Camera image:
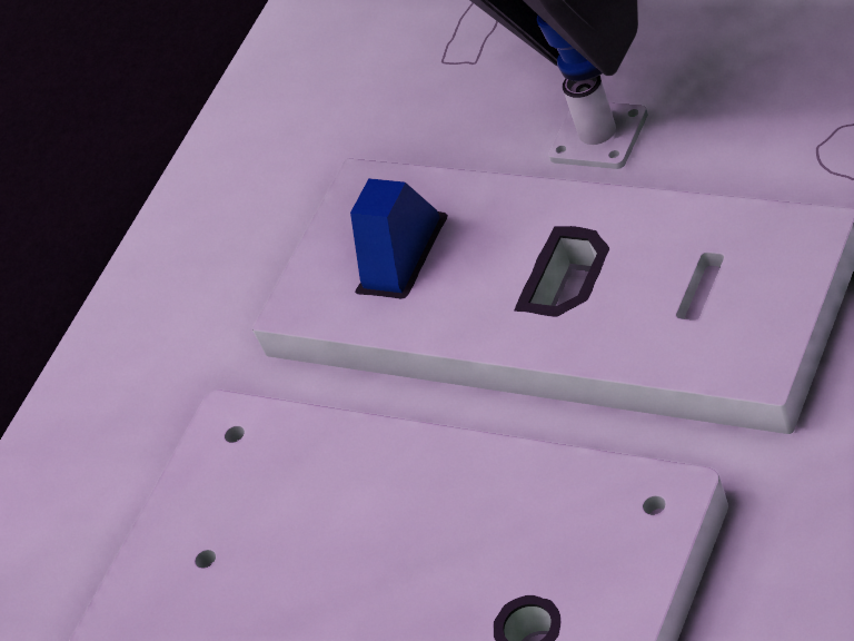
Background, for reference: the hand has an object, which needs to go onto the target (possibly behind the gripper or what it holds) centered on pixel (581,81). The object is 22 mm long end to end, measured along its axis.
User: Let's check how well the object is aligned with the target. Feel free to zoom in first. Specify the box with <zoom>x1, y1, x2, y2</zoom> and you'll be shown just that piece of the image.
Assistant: <zoom>520, 0, 640, 120</zoom>
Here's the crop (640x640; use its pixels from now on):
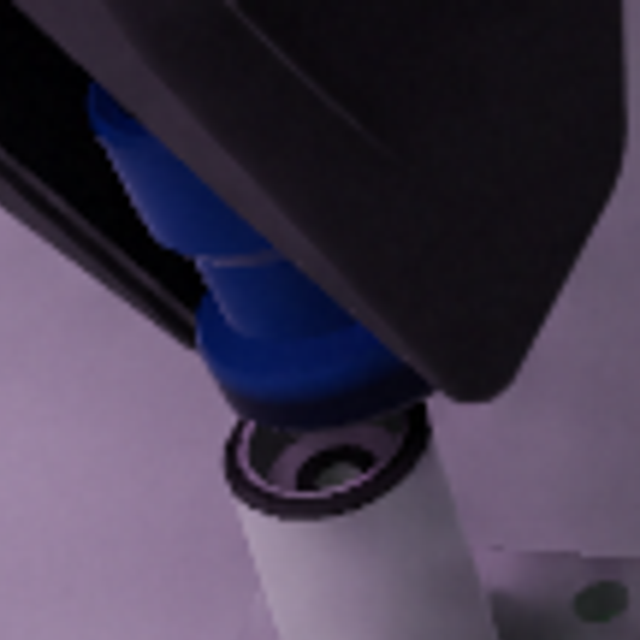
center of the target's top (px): [323, 434]
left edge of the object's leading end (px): [226, 401]
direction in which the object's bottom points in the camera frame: [0.44, 0.70, 0.57]
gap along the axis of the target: 3 mm
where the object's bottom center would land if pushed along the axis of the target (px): [397, 372]

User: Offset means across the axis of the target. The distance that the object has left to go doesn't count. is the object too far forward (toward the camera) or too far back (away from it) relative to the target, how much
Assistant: too far back, 2 mm

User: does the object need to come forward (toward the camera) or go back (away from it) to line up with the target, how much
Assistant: forward, 2 mm

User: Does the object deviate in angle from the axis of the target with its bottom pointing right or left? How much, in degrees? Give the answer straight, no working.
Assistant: 9° right

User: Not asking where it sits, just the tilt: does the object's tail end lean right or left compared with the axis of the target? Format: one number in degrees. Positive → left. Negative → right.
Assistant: 9

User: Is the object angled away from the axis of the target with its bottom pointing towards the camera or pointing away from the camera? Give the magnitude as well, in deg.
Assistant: 10° towards
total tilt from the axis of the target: 13°
